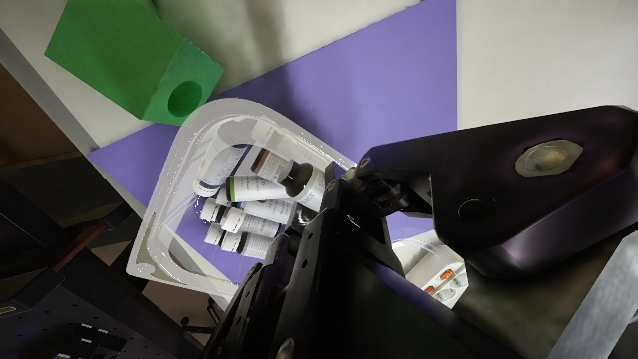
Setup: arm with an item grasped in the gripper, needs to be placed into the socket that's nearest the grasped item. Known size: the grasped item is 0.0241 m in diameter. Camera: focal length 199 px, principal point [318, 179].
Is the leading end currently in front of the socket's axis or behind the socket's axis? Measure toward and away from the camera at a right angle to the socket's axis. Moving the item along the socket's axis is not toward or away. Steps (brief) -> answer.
Leading end at [285, 171], socket at [186, 99]
Gap along the axis ≈ 73.8 mm
Pushed straight in, it lands at [171, 90]
Its miss has a component of 17.3 px toward the viewer
Scale that way ≈ 1.28 px/mm
Offset = 17.3 / 1.28 = 13.5 mm
=> In front

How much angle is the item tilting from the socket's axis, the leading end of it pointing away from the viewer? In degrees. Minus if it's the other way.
-20
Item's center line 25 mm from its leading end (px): [318, 191]
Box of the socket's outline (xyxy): [168, 80, 202, 117]
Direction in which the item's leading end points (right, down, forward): [-0.76, -0.49, -0.42]
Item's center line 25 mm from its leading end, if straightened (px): [321, 196]
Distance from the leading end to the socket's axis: 13.6 mm
